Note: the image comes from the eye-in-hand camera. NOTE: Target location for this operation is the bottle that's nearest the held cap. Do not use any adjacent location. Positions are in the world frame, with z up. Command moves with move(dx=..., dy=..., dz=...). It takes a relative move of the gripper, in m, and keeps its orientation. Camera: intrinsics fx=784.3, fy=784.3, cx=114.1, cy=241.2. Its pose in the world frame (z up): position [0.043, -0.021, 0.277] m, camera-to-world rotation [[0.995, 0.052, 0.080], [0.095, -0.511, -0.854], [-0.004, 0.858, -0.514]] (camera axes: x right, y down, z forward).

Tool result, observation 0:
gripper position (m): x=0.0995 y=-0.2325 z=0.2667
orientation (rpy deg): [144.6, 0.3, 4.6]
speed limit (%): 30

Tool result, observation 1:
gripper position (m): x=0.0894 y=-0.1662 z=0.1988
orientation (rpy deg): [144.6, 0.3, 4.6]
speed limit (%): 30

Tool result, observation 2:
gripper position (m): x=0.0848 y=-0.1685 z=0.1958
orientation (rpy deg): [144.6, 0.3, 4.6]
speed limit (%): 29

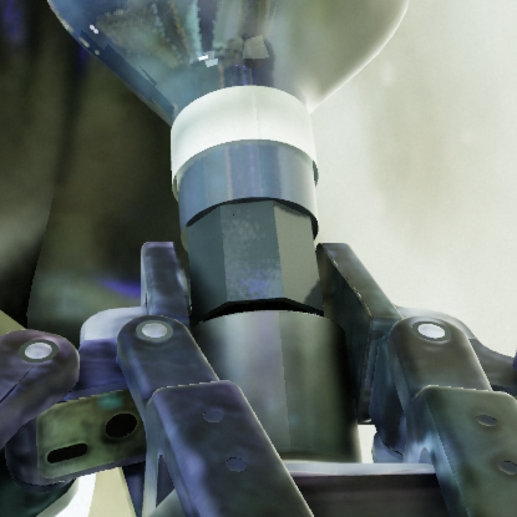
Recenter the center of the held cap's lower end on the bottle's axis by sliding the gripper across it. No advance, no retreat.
move(dx=-0.0003, dy=0.0003, dz=0.0000)
